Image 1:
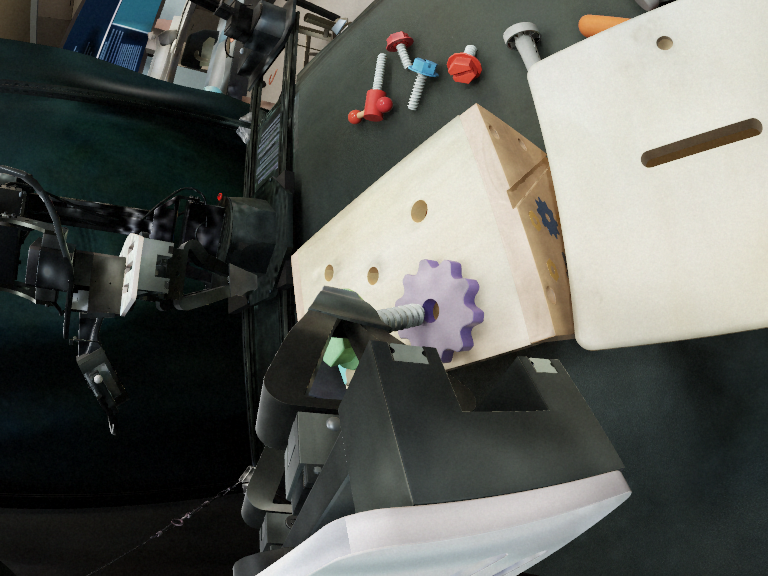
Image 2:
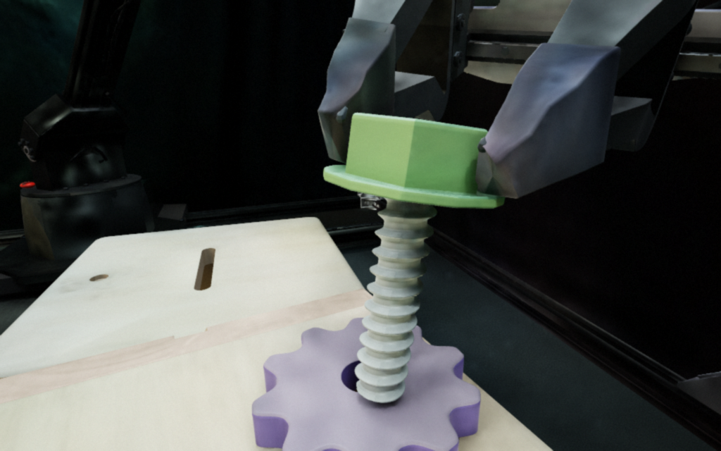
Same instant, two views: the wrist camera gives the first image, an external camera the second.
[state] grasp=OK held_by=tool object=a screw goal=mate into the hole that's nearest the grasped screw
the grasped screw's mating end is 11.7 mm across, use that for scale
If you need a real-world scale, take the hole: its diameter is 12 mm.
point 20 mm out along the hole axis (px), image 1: (400, 309)
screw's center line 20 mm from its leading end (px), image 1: (389, 320)

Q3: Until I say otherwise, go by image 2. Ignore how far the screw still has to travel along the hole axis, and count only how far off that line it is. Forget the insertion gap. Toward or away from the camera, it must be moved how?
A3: Away from the camera
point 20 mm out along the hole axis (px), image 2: (364, 300)
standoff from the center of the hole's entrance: 1 mm
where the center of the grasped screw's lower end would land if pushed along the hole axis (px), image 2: (379, 394)
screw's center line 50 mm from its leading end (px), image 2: (416, 167)
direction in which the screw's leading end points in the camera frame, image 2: [-0.13, 0.96, 0.23]
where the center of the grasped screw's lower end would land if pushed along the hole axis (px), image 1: (419, 314)
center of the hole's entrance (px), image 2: (366, 375)
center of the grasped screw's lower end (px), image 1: (417, 314)
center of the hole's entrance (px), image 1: (430, 310)
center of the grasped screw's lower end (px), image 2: (379, 390)

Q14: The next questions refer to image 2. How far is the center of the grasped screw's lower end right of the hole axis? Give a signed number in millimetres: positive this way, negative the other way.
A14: 3

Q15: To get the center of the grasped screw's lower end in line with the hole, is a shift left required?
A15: yes

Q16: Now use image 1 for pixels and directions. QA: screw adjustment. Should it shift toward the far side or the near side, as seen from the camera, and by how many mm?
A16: Near side, 7 mm

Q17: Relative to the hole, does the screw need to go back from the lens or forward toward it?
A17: Forward toward the lens, 7 mm.
